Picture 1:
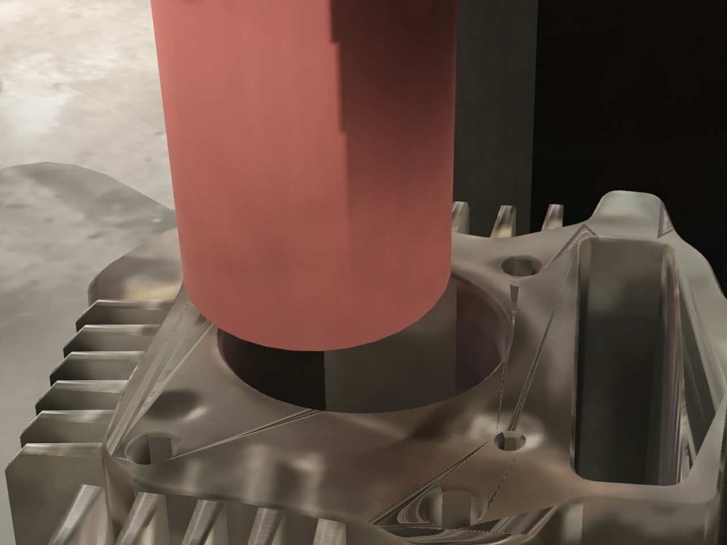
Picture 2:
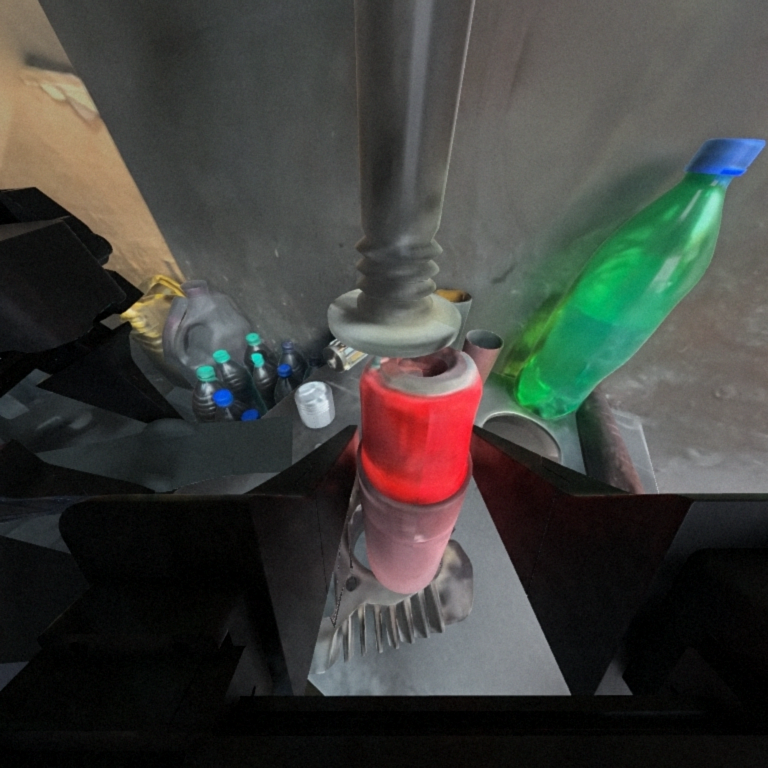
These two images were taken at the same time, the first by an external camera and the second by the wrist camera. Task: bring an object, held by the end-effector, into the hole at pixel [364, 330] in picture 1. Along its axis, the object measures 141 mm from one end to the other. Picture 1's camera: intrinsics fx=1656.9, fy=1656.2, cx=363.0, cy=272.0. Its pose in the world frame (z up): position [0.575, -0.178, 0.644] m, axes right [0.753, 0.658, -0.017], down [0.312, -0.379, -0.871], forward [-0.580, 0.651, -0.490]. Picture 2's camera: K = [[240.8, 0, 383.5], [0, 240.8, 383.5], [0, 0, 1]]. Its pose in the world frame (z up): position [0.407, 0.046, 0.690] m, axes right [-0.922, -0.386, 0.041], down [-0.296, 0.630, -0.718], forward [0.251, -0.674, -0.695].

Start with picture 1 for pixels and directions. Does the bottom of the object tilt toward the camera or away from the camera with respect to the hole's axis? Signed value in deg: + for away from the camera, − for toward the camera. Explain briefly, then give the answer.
If it were straight, the object would be seen about 61° from end-on
It's seen about 53° from end-on
Its rear end leans 61 - 53 = 8° toward the camera, so its bottom points away from the camera
Answer: 8
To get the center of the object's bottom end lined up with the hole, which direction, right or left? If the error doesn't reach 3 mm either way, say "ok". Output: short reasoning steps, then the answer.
Bottom at (317, 264), hole at (364, 330)
Gap along the axis ≈ 4.5 mm
Pushed straight in, it lands at (317, 287)
Its miss has a component of 45.6 px left
Scale that way ≈ 5.89 px/mm
Offset = 45.6 / 5.89 = 7.7 mm
Answer: Right
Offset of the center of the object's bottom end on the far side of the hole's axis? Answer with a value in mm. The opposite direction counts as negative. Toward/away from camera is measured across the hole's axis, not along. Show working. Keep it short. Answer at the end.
Picture 1: bottom at (317, 264), hole at (364, 330)
Picture 2: bottom at (403, 547), hole at (383, 529)
Let g be the gap along the axis, d the offset away from picture 1's camera, and s the offset to the right in picture 1
s ≈ -7.7 mm
In picture 1 it looks 11.5 mm out along the axis: 0.85 g + 0.52 d + 0.01 s = 11.5
In picture 2 it looks -7.8 mm out along the axis: 0.26 g - 0.85 d - 0.46 s = -7.8
Solving: g = 4.6 mm, d = 14.7 mm
Answer: 14.7
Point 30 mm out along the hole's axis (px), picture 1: (361, 167)
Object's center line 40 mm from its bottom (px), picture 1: (307, 62)
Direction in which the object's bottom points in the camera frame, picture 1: [0.02, 0.79, 0.61]
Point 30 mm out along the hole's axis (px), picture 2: (385, 515)
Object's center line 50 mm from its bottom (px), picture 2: (407, 508)
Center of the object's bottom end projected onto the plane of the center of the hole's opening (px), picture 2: (402, 549)
